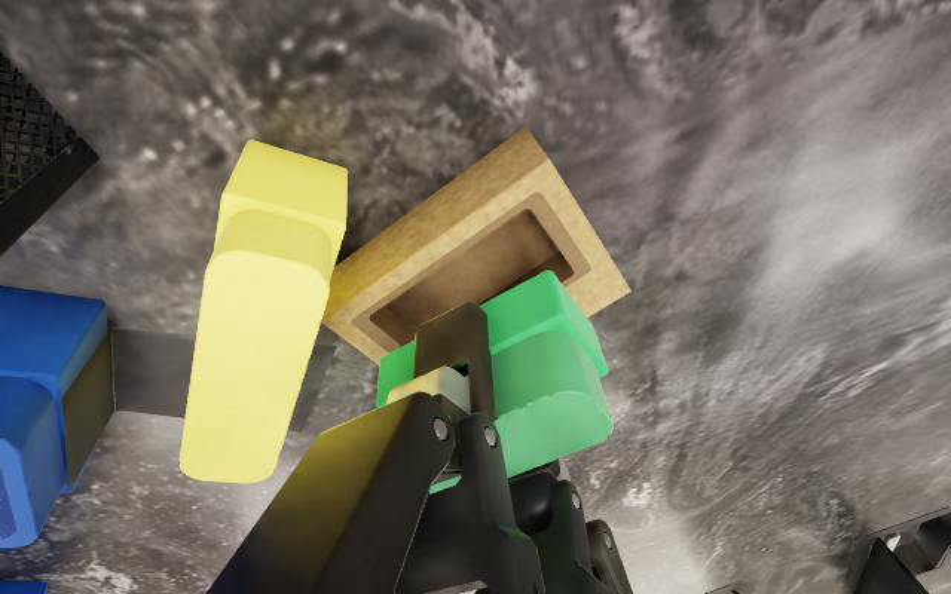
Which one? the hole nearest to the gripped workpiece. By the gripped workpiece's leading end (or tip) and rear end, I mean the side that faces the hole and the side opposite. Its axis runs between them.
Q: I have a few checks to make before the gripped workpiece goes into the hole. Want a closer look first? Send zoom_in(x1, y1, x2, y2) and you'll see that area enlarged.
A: zoom_in(310, 110, 690, 490)
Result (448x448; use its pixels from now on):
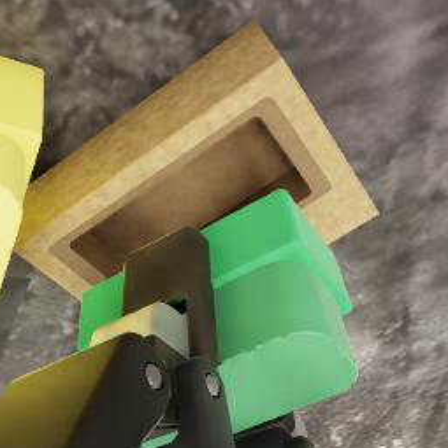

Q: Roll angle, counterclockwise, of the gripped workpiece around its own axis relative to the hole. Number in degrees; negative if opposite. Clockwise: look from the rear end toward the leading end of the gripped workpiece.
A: 0

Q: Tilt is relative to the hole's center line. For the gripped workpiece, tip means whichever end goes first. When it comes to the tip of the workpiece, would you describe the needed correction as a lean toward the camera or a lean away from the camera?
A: Away

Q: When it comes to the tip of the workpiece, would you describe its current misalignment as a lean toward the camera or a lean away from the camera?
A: Toward

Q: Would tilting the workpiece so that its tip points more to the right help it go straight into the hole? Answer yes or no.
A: no

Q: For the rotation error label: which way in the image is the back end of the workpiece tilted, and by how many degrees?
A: Left, 7°

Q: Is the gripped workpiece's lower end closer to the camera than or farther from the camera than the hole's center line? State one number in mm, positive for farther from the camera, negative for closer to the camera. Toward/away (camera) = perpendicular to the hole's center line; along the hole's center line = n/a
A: 4.5

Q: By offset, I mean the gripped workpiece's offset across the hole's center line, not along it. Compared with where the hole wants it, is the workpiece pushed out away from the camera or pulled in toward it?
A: Pushed out
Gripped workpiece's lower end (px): [207, 275]
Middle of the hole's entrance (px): [192, 218]
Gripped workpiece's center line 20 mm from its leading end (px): [214, 335]
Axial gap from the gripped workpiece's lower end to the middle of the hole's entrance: 20.1 mm
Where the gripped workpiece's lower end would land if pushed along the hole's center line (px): [193, 230]
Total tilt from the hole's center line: 8°
